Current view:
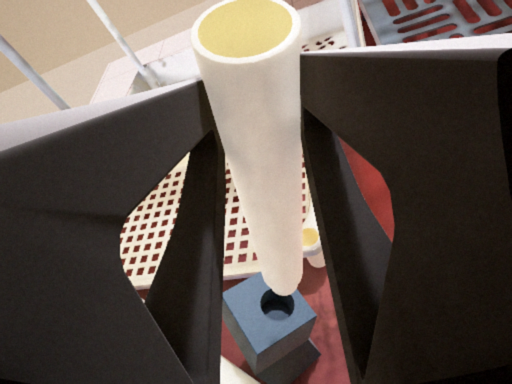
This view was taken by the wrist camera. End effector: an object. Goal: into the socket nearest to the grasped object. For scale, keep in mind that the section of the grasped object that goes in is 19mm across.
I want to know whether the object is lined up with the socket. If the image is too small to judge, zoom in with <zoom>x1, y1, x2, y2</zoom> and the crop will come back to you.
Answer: <zoom>170, 154, 400, 384</zoom>
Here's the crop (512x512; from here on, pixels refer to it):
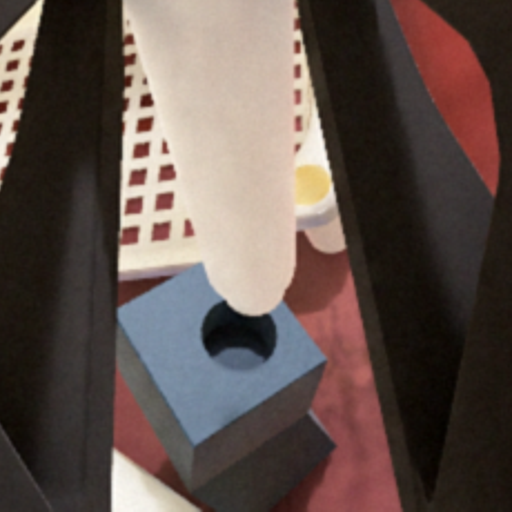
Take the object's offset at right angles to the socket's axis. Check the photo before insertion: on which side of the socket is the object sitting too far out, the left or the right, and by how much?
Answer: The right, 1.4 mm
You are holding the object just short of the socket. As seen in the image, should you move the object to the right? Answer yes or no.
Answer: No
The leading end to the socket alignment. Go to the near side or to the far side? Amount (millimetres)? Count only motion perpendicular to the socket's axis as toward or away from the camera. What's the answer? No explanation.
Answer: Far side, 6.7 mm
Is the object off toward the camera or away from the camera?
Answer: toward the camera
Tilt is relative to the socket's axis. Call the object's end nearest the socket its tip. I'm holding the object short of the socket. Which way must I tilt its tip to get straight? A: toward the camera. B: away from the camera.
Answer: A
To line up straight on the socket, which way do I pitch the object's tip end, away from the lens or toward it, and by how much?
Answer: Toward the lens, 10.6°
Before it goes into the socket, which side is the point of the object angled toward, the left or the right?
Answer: It's angled toward the right.
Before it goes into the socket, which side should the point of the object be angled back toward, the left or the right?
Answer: It should be angled back toward the left.
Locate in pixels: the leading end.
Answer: (253, 283)
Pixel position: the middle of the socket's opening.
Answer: (239, 333)
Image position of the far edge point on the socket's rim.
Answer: (245, 298)
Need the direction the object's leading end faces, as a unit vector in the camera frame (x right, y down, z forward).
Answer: [0.11, 0.52, 0.84]
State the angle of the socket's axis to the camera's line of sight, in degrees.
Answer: 24.3°
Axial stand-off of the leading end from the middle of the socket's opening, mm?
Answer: 42.3 mm
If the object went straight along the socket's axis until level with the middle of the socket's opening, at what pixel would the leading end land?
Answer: (240, 357)
